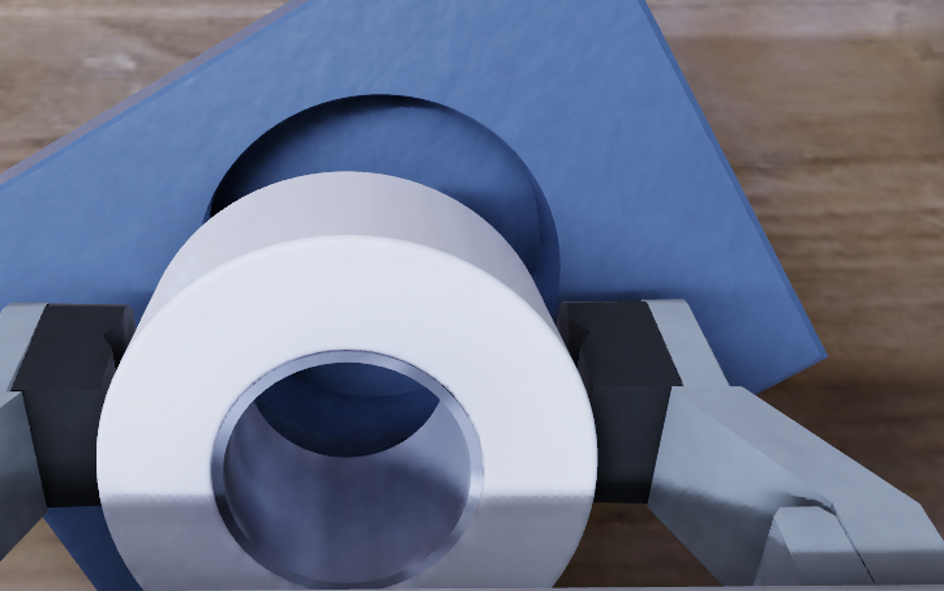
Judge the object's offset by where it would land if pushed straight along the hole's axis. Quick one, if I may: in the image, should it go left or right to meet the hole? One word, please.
right
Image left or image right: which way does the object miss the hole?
Image left
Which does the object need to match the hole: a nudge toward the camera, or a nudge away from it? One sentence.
It needs a nudge toward the camera.
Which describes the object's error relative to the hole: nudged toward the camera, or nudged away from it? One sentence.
It's nudged away from the camera.
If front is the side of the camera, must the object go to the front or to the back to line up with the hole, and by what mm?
To the front, 5.2 mm.
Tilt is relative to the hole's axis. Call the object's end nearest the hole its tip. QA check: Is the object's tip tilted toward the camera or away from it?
The tip is tilted 2° toward the camera.
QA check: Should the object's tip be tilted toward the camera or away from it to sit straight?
The tip should be tilted 2° away from the camera.
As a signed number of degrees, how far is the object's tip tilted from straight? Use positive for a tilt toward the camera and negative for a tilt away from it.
+2°
